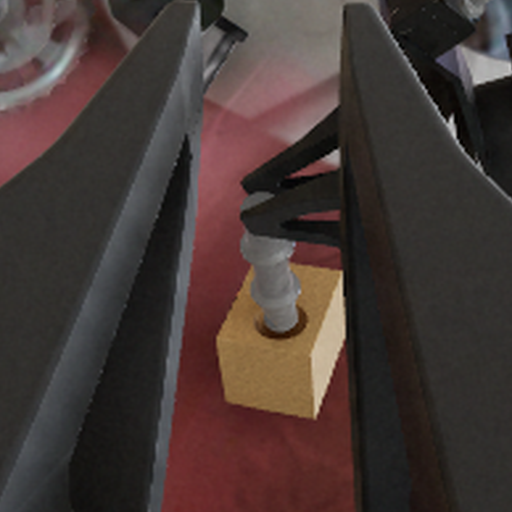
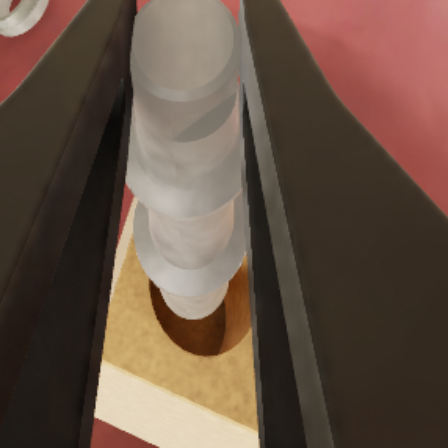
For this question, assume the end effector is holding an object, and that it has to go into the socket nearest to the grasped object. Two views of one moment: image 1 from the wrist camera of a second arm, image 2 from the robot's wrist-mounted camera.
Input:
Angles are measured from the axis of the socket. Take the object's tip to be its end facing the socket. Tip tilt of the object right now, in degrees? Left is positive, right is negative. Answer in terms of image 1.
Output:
-2°
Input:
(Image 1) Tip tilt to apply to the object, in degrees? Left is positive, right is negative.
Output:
+2°
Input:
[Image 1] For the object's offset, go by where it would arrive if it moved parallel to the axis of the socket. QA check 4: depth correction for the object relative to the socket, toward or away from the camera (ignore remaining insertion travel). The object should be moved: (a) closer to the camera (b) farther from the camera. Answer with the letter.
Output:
b
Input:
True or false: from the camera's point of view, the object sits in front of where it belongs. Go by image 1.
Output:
True
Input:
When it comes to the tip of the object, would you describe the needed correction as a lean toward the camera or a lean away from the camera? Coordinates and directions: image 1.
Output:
Toward
